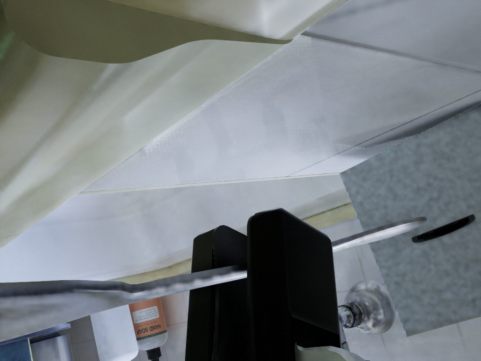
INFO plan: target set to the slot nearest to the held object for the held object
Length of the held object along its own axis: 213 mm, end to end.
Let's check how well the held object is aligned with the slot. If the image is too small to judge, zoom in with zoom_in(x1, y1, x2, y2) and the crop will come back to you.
zoom_in(271, 110, 481, 320)
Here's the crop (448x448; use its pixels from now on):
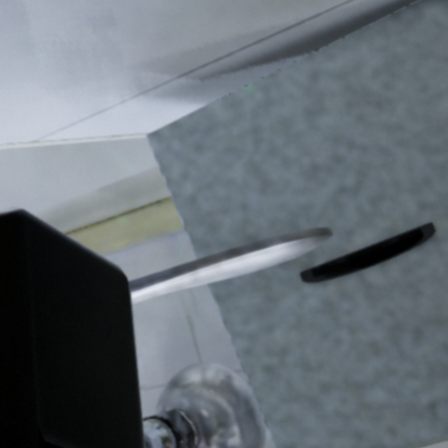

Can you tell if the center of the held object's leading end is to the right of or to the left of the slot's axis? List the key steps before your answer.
Leading end at (294, 253), slot at (367, 257)
Gap along the axis ≈ 32.6 mm
Pushed straight in, it lands at (347, 241)
Its miss has a component of 19.6 px to the left
Scale that way ≈ 5.46 px/mm
Offset = 19.6 / 5.46 = 3.6 mm
Answer: left

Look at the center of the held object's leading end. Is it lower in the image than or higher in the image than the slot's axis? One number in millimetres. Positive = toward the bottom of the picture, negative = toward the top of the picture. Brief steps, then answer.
Leading end at (294, 253), slot at (367, 257)
Gap along the axis ≈ 32.6 mm
Pushed straight in, it lands at (347, 241)
Its miss has a component of 14.7 px toward the top of the picture
Scale that way ≈ 5.26 px/mm
Offset = 14.7 / 5.26 = 2.8 mm
Answer: -2.8

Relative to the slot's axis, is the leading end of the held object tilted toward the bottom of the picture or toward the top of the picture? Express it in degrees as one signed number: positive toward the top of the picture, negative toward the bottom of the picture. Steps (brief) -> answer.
Leading end at (294, 253)
50 mm back along its center line: (170, 272)
If it were straight, that would be at (174, 278)
The difference has a component of 5.4 px toward the top of the picture
At about 7.7 px/mm, that's 5.4 / 7.7 = 0.7 mm
Its tail end leans asin(0.7 / 50) = 1° that way, so its leading end points toward the bottom of the picture
Answer: -1

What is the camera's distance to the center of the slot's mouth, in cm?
22.4 cm

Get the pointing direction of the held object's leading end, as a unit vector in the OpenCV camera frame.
[0.59, 0.02, 0.81]

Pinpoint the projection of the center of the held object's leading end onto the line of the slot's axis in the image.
(316, 270)
